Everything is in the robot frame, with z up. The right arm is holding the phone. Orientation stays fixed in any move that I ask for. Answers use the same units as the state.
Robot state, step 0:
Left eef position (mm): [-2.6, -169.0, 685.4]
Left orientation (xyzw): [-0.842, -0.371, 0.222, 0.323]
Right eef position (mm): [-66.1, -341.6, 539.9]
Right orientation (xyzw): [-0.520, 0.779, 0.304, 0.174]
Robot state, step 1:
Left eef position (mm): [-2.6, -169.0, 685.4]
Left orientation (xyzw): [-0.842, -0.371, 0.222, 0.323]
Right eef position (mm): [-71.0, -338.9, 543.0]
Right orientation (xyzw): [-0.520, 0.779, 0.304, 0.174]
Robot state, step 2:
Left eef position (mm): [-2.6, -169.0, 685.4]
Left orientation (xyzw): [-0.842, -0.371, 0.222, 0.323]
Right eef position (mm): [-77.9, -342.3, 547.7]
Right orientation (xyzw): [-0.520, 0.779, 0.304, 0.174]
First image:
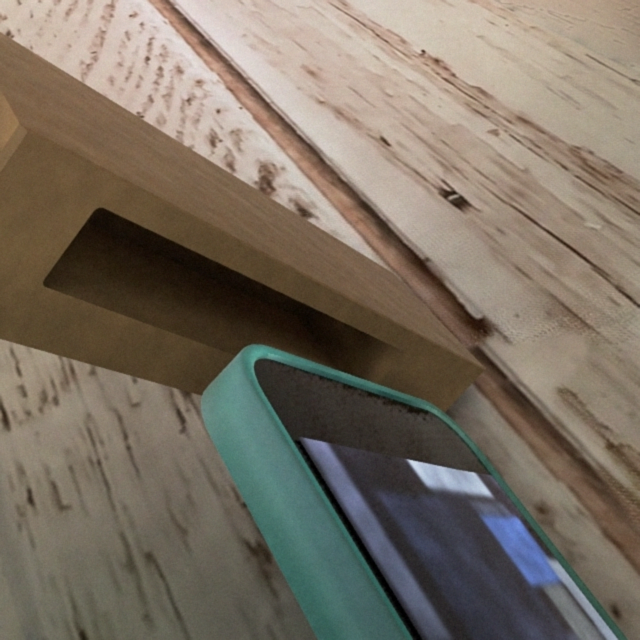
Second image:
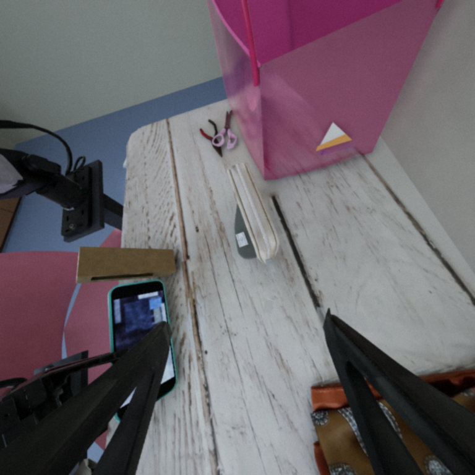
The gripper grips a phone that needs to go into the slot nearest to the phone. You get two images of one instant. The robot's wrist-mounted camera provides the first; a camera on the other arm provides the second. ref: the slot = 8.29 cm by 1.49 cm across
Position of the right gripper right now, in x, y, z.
[-77.9, -342.3, 547.7]

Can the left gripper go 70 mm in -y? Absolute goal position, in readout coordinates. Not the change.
[-2.6, -239.0, 685.4]
